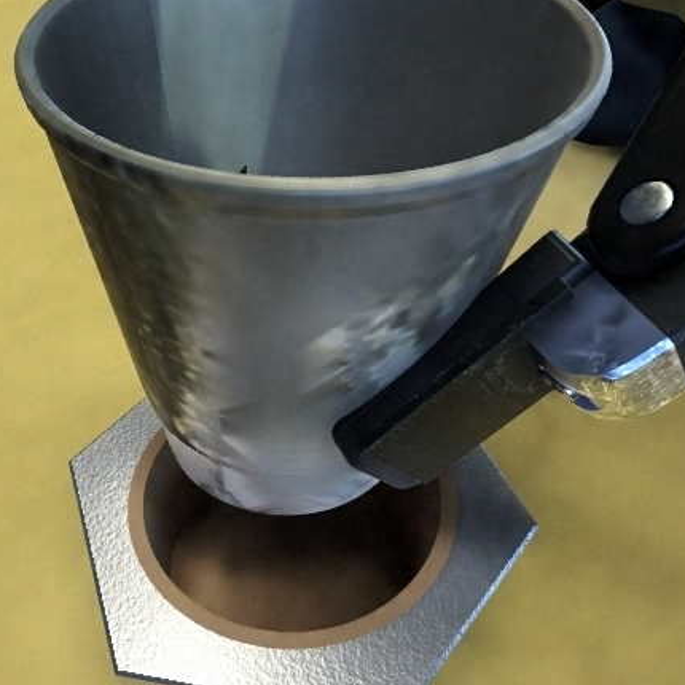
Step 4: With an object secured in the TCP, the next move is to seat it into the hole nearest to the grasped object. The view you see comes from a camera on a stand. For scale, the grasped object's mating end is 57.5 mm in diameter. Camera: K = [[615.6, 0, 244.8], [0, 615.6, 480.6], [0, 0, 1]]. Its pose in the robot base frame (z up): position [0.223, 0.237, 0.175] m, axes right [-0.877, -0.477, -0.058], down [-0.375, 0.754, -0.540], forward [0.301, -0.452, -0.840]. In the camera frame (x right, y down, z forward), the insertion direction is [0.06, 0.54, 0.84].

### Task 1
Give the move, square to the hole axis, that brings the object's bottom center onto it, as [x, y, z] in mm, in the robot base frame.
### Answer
[-7.0, 11.4, 0.0]

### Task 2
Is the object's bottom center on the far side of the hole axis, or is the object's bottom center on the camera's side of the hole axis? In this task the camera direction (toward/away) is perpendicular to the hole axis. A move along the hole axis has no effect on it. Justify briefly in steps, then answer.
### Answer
Bottom at [284, 421], hole at [289, 490]
Gap along the axis ≈ 6.4 mm
Pushed straight in, it lands at [284, 439]
Its miss has a component of 51.5 px away from the camera
Scale that way ≈ 3.88 px/mm
Offset = 51.5 / 3.88 = 13.3 mm
Final answer: far side

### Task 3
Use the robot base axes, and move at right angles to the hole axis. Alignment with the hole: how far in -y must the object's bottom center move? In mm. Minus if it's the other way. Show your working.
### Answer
Move right ≈ 1.2 mm, along [-0.89, -0.45, 0.00]
Move away from the camera ≈ -13.3 mm, along [0.45, -0.89, 0.00]
y: 1.2 × -0.45 + -13.3 × -0.89 = 11.3 mm
Final answer: -11.3

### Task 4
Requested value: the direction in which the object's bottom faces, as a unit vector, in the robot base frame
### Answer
[0.03, 0.04, -1.00]

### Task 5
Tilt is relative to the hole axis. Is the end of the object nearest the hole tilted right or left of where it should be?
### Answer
left

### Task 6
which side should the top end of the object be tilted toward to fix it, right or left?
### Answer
left

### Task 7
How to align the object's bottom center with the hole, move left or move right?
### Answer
right

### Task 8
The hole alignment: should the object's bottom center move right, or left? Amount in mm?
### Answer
right, 1.2 mm

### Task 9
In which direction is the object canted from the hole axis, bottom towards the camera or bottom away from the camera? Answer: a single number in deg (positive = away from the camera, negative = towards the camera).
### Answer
-1

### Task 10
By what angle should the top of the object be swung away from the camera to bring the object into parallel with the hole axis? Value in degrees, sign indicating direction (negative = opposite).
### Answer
-1

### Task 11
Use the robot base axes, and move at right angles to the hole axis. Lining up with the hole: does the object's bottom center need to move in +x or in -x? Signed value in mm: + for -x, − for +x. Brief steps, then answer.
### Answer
Move right ≈ 1.2 mm, along [-0.89, -0.45, 0.00]
Move away from the camera ≈ -13.3 mm, along [0.45, -0.89, 0.00]
x: 1.2 × -0.89 + -13.3 × 0.45 = -7.1 mm
Final answer: 7.1
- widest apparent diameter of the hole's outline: 298 px
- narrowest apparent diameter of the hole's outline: 250 px
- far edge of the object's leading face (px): [284, 340]
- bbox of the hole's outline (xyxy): [143, 381, 440, 632]
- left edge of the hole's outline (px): [143, 490]
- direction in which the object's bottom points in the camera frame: [0.01, 0.56, 0.83]
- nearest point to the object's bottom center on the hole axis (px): [289, 473]
